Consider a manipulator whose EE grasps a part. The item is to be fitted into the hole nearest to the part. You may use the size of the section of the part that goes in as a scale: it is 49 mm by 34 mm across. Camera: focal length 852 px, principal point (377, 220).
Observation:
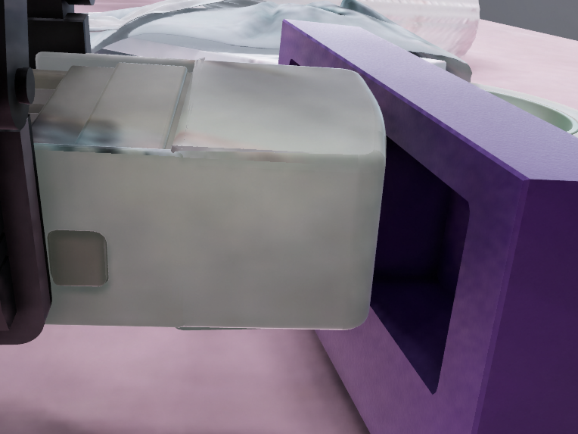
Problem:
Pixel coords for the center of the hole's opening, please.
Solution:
(401, 248)
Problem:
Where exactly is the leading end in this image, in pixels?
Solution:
(375, 190)
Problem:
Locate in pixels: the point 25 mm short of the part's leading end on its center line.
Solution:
(246, 184)
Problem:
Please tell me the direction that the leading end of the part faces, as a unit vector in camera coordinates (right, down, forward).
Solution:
[0.99, 0.04, 0.14]
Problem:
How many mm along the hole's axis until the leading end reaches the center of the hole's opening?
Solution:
5 mm
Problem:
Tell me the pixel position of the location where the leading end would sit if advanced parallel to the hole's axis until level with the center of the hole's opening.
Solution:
(399, 191)
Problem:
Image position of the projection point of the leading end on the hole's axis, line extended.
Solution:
(377, 247)
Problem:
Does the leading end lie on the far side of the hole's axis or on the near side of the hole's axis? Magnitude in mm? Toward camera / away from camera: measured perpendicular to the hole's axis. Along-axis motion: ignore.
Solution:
2 mm to the far side
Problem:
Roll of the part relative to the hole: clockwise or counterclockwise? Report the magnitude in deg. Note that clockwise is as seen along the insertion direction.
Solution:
7.8° clockwise
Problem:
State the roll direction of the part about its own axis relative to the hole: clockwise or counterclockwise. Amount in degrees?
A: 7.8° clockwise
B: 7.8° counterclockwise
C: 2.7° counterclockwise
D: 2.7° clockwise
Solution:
A
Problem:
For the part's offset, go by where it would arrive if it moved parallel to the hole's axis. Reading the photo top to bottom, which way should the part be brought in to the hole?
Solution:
Toward the bottom
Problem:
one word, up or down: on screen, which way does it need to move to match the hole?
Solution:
down
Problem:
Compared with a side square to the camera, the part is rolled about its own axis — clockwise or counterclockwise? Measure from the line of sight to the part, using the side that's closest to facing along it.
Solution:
clockwise
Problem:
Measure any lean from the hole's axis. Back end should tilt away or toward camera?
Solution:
toward
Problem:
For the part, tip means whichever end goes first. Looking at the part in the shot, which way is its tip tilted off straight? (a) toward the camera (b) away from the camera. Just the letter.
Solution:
a
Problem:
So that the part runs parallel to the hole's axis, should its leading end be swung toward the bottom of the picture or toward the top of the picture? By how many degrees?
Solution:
0.8° up
